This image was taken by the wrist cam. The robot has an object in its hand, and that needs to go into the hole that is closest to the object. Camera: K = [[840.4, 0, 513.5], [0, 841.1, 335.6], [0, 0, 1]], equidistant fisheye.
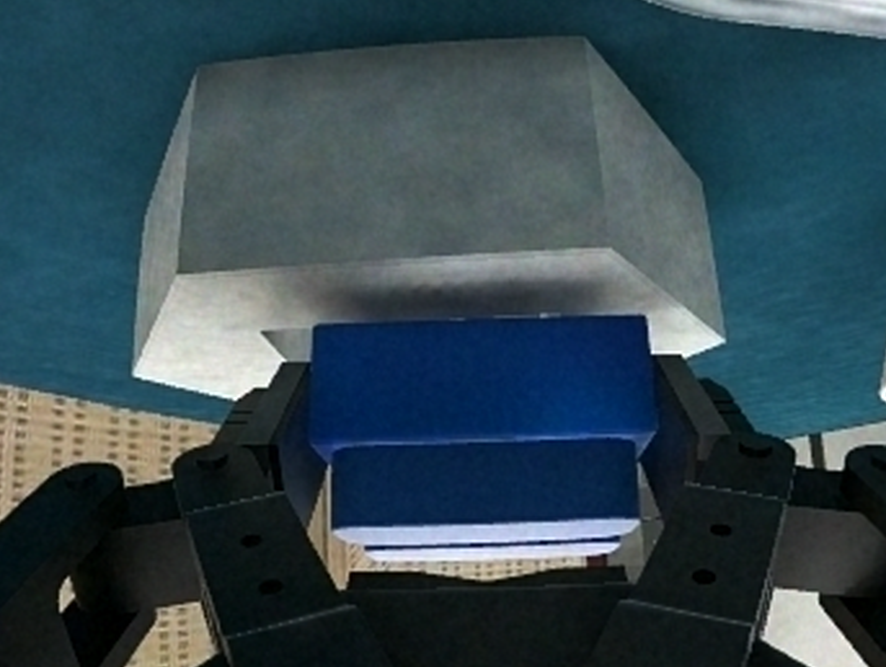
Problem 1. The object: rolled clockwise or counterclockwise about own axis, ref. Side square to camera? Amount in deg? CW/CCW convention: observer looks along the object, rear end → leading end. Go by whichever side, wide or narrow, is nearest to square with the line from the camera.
1 deg counterclockwise
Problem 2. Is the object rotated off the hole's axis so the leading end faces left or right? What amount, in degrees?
2 deg right
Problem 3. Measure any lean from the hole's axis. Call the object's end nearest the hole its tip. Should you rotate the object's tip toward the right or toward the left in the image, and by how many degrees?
Toward the left, 2°
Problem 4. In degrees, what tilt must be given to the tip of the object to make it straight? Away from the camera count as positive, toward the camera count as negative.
-5°
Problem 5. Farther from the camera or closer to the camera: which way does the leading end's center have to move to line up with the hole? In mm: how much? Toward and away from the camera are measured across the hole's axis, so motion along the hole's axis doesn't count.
Can't tell exactly from this view: probably between 18.0 mm farther and 29.0 mm farther. I'd look again from closer, or from another side.
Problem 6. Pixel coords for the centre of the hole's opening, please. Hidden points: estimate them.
(421, 362)
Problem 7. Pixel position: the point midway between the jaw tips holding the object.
(482, 410)
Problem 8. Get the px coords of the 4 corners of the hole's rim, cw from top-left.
(258, 330), (561, 312), (544, 384), (320, 397)
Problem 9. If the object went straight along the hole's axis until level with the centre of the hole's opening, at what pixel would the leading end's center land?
(480, 329)
